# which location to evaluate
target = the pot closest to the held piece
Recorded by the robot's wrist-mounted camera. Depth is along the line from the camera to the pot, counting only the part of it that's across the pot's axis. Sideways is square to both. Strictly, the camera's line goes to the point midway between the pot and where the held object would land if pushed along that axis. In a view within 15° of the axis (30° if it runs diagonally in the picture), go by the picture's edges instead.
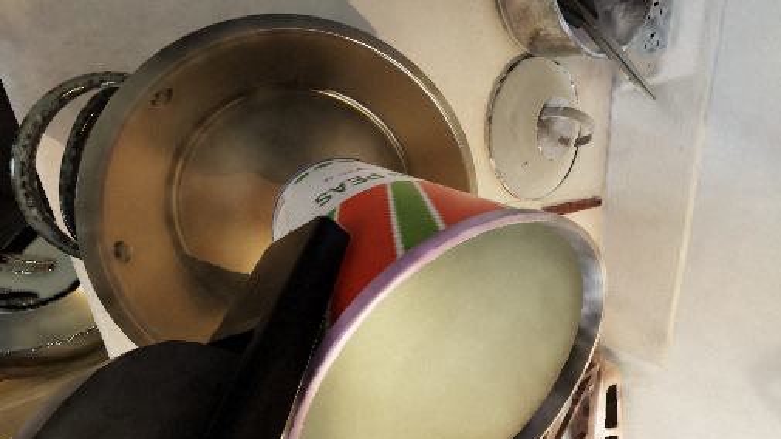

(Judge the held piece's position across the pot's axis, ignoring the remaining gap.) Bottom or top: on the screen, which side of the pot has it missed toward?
top
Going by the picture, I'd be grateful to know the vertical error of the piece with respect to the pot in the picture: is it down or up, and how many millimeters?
Up, 1.5 mm
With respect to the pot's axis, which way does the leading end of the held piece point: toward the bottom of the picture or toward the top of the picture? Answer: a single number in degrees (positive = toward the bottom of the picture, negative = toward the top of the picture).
-7
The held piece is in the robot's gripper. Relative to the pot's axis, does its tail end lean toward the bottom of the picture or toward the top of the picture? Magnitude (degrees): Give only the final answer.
7° down
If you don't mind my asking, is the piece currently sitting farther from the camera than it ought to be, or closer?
closer
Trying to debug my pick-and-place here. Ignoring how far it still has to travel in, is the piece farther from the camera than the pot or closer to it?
Closer
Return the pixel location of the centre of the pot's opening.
(341,225)
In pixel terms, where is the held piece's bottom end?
(343,224)
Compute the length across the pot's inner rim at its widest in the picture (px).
375
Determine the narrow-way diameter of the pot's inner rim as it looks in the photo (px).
355
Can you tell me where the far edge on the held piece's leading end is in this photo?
(390,252)
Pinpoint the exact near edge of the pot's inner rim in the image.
(135,103)
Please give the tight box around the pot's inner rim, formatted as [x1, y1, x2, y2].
[99, 30, 472, 387]
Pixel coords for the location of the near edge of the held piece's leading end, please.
(282,188)
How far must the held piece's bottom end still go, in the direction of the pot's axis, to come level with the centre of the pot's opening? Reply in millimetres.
Hard to tell at this size: roughly 0 to 10 mm. A closer look would settle it.
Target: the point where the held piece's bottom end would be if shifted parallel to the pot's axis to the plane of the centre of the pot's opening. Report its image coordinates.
(340,222)
